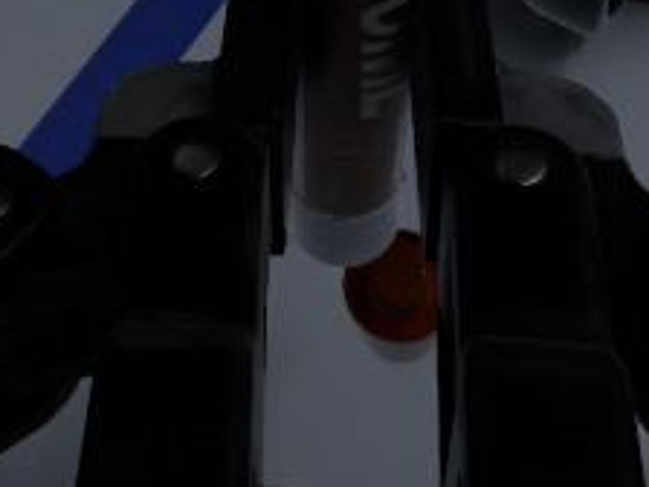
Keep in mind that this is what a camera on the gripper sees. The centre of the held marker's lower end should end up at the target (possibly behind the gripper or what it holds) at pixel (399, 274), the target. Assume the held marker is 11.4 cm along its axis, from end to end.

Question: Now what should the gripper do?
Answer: Tilt the held marker's top 4° to the left and 5° nearer to the camera, pivoting on its lower end. Move the held marker 8.4 mm to the right and 6.7 mm nearer to the camera. Then guide it straight on.
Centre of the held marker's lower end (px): (343, 213)
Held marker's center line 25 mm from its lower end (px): (347, 136)
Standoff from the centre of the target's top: 10.7 mm
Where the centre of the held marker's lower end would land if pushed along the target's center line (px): (345, 236)
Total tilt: 7°
